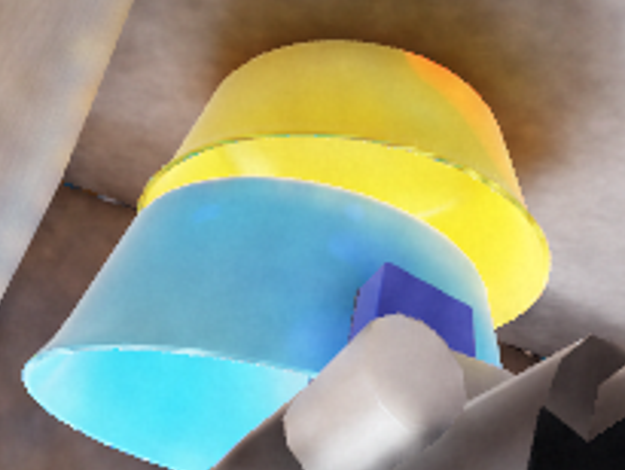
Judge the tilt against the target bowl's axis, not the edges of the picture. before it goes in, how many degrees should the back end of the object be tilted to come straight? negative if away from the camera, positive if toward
+3°
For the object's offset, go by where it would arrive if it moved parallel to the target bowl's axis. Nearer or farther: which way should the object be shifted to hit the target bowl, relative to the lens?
Farther
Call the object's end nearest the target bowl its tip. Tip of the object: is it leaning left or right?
Right.
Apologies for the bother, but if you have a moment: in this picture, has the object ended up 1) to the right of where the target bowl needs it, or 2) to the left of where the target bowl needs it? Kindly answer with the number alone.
2
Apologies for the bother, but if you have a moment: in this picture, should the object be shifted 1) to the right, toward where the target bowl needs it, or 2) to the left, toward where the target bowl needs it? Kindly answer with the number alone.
1
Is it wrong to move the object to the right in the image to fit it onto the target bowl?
No
